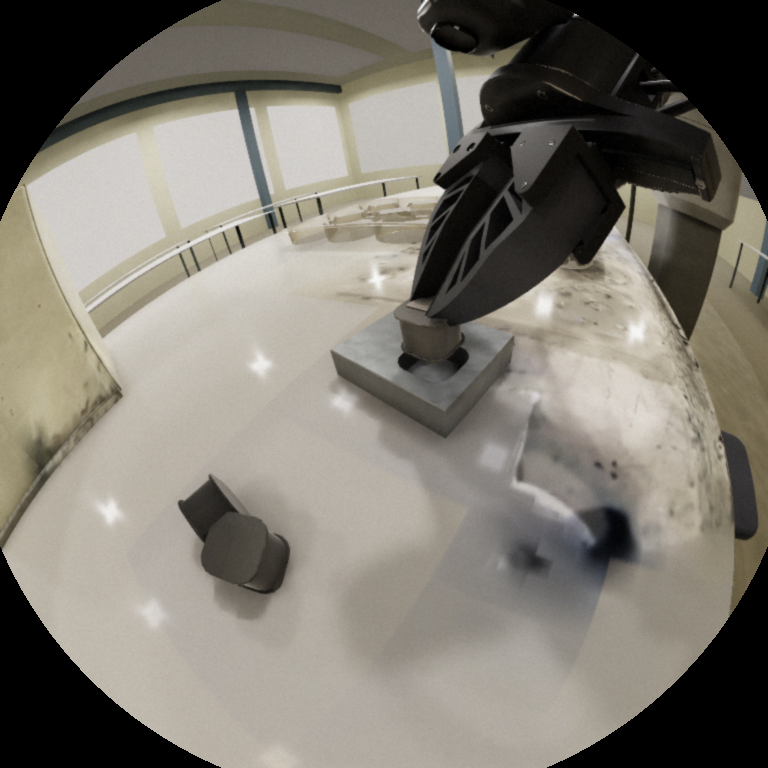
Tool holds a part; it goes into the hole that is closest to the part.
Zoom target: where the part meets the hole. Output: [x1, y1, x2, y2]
[370, 270, 520, 420]
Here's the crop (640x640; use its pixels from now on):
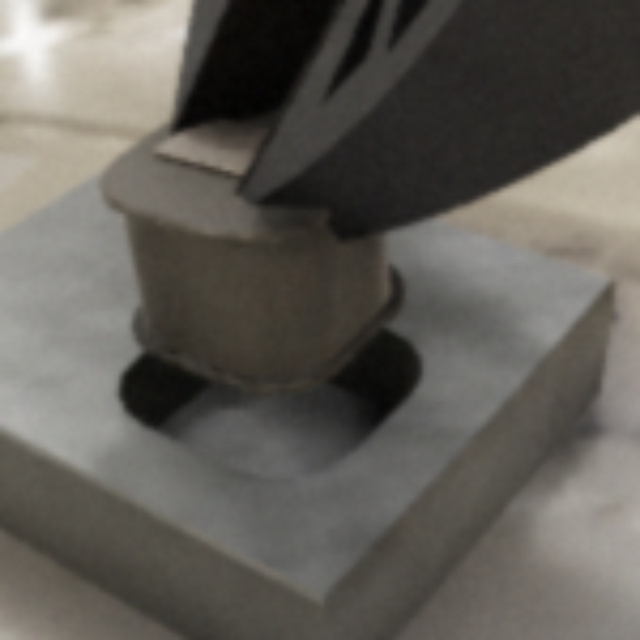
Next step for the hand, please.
Swing the part's rear end 4 deg to the right, pivoting on its leading end. Then guide it straight in.
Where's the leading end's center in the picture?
[269, 309]
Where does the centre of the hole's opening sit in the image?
[271, 374]
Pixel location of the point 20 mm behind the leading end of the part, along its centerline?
[246, 156]
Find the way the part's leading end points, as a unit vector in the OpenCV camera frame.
[0.22, 0.71, 0.67]
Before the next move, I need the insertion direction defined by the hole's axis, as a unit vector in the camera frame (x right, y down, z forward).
[0.15, 0.74, 0.66]
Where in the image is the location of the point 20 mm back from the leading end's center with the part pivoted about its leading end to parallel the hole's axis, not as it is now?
[259, 152]
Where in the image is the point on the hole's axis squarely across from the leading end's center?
[267, 302]
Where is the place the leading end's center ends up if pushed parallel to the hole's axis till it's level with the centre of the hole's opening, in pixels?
[273, 382]
